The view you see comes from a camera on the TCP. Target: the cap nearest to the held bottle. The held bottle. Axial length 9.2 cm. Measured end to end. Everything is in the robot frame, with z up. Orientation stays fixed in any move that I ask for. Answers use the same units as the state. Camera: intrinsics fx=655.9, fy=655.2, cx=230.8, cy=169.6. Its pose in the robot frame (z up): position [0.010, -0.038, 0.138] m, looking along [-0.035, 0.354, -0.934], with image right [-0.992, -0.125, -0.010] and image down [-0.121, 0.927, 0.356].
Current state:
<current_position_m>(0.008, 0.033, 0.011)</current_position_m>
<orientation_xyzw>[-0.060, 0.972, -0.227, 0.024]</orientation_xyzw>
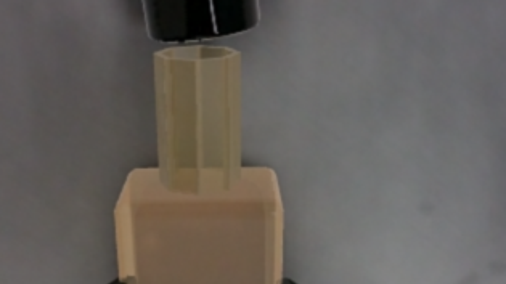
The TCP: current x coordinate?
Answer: 0.008 m
